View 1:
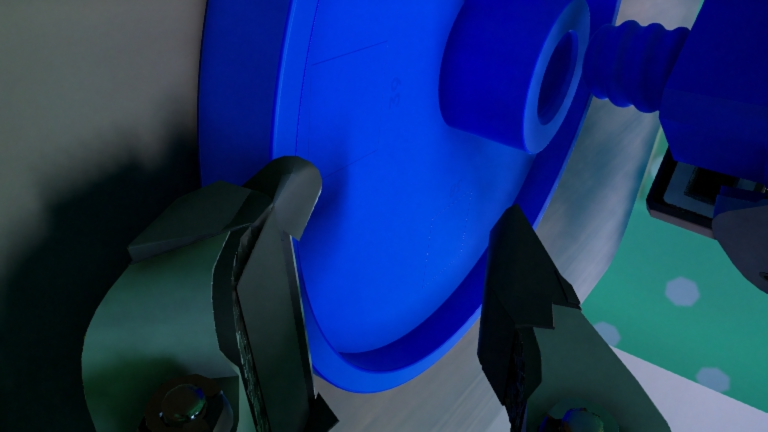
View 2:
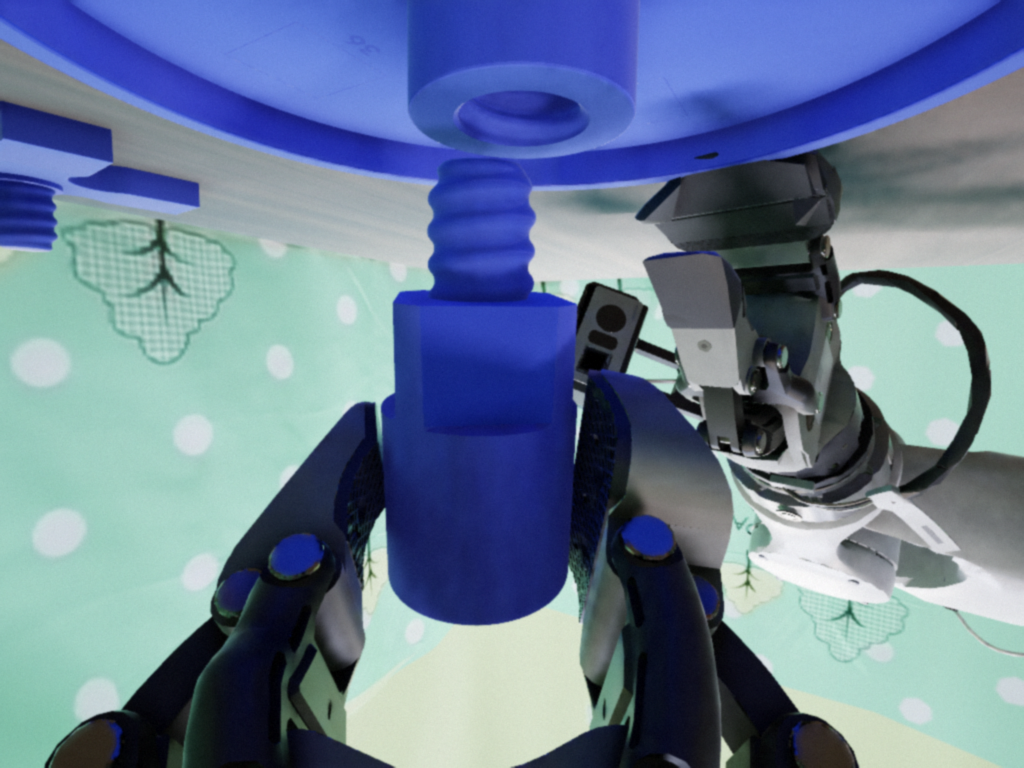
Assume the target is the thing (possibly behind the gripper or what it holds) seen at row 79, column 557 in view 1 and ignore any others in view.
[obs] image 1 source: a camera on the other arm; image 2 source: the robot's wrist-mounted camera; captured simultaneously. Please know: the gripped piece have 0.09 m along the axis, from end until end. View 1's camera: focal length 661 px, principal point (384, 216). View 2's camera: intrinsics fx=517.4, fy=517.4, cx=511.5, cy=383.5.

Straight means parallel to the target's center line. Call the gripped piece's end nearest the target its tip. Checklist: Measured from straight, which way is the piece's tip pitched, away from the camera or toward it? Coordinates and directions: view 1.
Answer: The tip is pitched 9° away from the camera.

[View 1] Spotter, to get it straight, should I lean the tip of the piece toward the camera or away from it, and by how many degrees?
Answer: Toward the camera, 9°

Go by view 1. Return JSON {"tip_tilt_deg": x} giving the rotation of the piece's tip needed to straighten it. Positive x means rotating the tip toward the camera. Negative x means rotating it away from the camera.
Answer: {"tip_tilt_deg": 9}

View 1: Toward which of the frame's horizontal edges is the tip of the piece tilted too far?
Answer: Toward the bottom edge

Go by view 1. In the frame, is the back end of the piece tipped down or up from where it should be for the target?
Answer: up

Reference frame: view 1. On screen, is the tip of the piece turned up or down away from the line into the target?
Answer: down

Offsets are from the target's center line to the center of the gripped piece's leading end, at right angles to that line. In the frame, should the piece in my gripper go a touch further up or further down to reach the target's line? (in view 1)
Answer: down

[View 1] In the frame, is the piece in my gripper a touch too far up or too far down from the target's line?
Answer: up

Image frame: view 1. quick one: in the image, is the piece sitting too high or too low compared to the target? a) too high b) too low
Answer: a
